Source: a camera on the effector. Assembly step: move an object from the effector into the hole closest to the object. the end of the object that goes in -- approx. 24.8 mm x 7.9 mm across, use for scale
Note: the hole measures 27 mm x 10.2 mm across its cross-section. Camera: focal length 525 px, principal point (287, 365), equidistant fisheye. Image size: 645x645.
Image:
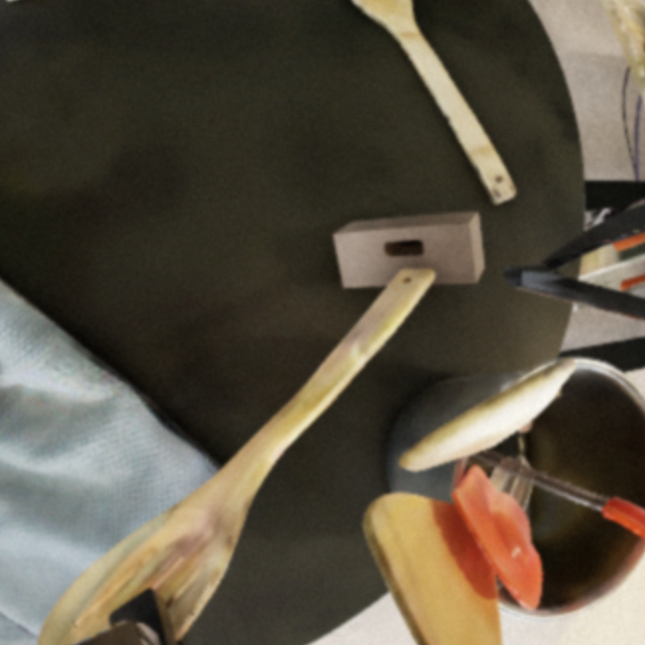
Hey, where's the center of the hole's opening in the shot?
(403, 248)
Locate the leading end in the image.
(419, 272)
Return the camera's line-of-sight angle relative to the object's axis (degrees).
38°
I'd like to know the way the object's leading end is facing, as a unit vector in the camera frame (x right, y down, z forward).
[0.57, -0.58, 0.58]
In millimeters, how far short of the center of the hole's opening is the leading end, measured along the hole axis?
Unclear at this size: probably 0 to 14 mm. A closer look would help.
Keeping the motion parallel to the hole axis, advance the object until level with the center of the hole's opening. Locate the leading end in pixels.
(421, 270)
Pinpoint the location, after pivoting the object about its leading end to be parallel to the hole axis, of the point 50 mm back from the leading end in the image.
(396, 299)
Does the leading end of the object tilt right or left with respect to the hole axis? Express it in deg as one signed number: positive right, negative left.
8
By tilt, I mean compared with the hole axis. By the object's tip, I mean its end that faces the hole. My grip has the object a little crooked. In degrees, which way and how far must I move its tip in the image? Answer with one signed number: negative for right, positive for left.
8°
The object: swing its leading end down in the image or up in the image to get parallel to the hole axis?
Down
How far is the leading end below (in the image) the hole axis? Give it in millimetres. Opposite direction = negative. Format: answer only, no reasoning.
12.9
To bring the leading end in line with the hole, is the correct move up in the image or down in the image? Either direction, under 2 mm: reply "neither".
Up
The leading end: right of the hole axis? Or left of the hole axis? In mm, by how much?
Right, 13.0 mm
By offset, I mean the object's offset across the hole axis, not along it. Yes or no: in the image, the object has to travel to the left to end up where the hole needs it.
Yes
